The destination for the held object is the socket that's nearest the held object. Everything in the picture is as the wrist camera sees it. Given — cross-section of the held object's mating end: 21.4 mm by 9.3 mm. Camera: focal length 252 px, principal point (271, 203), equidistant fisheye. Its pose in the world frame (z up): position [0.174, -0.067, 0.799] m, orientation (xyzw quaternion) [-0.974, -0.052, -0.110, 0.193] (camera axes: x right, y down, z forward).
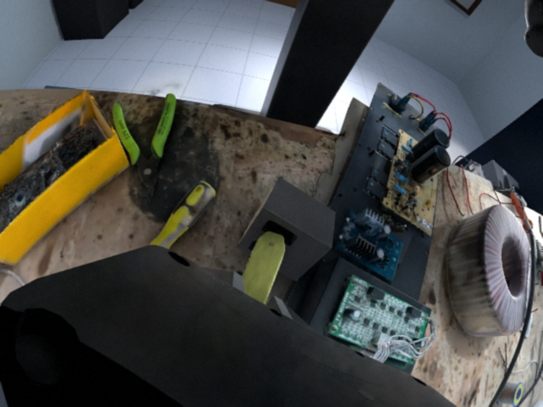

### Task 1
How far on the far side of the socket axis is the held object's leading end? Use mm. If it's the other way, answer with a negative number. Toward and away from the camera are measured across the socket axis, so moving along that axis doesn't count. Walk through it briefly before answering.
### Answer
Leading end at (274, 236), socket at (279, 233)
Gap along the axis ≈ 2.9 mm
Pushed straight in, it lands at (275, 233)
Its miss has a component of 2.1 px away from the camera
Scale that way ≈ 0.98 px/mm
Offset = 2.1 / 0.98 = 2.1 mm
Final answer: +2.1
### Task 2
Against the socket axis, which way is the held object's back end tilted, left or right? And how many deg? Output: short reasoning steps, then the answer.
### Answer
Leading end at (274, 236)
30 mm back along its center line: (262, 265)
If it were straight, that would be at (263, 264)
The difference has a component of 0.4 px left
At about 1.5 px/mm, that's 0.4 / 1.5 = 0.3 mm
Its back end leans asin(0.3 / 30) = 1° that way, so its leading end points right
Final answer: left, 1°
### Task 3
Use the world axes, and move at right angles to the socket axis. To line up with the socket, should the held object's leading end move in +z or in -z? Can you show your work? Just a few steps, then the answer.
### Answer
Move right ≈ 2.5 mm, along [0.94, -0.30, 0.15]
Move away from the camera ≈ -2.2 mm, along [-0.02, -0.49, -0.87]
z: 2.5 × 0.15 + -2.2 × -0.87 = 2.3 mm
Final answer: +z
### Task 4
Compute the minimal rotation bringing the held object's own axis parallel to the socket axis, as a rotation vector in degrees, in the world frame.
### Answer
[-3, 1, 0]
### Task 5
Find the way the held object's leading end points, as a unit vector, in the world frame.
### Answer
[0.35, 0.84, -0.42]
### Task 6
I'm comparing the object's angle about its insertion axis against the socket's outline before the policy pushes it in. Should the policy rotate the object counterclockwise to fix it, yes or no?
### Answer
No.
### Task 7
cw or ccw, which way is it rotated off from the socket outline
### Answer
ccw
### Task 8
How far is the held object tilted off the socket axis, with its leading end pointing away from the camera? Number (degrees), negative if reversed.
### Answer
-3
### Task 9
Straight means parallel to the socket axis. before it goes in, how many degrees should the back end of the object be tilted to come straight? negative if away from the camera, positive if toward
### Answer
+3°
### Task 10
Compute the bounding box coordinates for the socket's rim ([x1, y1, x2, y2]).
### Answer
[262, 220, 296, 246]
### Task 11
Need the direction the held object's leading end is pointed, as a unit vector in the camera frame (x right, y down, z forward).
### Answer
[0.29, -0.57, 0.77]
